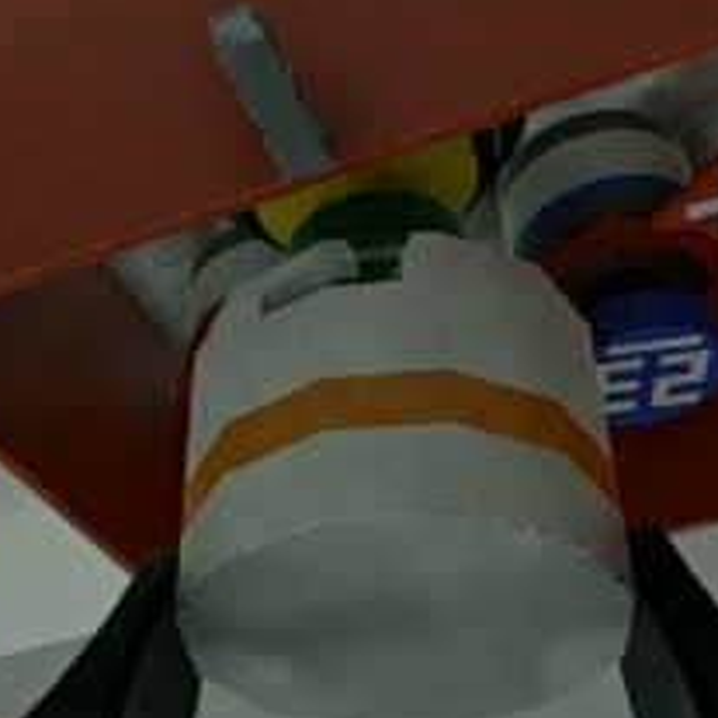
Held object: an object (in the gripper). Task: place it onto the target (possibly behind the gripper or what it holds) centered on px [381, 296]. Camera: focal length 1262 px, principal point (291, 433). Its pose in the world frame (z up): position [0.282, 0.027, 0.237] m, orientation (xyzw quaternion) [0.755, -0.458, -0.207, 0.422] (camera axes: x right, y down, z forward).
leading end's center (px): (392, 373)
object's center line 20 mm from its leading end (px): (396, 473)
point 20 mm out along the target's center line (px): (395, 388)
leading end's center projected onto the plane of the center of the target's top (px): (377, 278)
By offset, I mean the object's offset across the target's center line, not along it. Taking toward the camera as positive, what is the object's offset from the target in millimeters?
5.1 mm
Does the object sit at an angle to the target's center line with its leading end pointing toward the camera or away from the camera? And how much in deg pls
4° away
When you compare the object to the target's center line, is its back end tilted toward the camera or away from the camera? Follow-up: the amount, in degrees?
4° toward
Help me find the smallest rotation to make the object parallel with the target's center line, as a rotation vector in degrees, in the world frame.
[6, 0, 0]
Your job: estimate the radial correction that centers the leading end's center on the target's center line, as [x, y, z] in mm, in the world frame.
[-3.8, -3.3, 0.0]
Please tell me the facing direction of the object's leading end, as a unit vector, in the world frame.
[-0.01, -0.10, -0.99]
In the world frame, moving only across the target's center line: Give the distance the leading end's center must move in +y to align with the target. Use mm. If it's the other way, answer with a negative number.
-3.3
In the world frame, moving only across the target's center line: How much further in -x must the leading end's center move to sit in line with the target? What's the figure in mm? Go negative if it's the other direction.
+3.8
